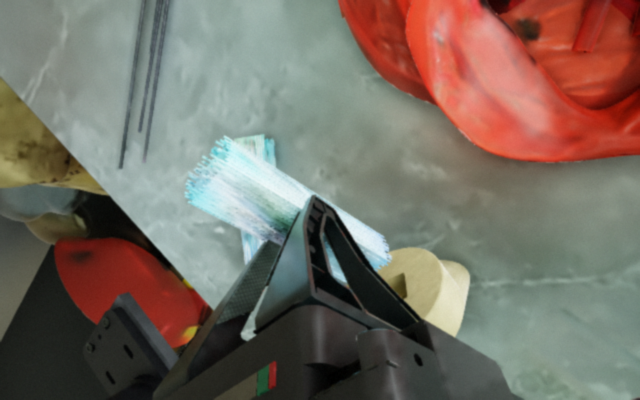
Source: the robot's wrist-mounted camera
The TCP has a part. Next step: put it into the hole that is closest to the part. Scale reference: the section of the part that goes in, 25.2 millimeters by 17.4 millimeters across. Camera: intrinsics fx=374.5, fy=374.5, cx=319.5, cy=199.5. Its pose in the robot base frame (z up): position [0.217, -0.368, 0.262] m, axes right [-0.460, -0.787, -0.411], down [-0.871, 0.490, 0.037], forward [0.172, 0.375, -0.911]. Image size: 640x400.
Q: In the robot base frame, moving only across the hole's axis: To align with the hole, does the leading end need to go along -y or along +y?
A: +y
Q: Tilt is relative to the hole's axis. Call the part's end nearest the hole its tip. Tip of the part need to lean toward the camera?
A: Yes
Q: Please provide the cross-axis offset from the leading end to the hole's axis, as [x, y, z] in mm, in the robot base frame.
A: [-1.0, 5.4, 1.5]
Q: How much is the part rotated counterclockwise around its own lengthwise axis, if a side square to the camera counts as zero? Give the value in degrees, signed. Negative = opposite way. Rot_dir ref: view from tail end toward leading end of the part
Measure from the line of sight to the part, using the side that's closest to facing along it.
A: -36
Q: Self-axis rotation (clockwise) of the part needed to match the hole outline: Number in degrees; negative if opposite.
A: 0
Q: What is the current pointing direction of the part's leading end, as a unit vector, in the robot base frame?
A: [-0.64, -0.15, -0.75]
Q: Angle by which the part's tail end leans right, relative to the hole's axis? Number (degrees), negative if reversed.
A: -15
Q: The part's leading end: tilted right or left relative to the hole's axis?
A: right
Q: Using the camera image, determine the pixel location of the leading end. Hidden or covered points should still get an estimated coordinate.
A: x=371, y=263
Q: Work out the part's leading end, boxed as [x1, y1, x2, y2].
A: [352, 240, 391, 288]
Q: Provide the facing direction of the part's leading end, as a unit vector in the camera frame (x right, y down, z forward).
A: [0.72, 0.46, 0.52]
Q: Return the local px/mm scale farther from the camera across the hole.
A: 1.2
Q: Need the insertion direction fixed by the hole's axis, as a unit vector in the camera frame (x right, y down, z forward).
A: [0.61, 0.72, 0.34]
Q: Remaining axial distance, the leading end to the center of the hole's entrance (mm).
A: 19.8 mm
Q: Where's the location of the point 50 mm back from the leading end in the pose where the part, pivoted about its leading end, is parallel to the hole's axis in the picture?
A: x=311, y=193
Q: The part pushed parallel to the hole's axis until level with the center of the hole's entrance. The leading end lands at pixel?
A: x=392, y=288
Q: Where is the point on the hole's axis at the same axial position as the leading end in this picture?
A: x=362, y=270
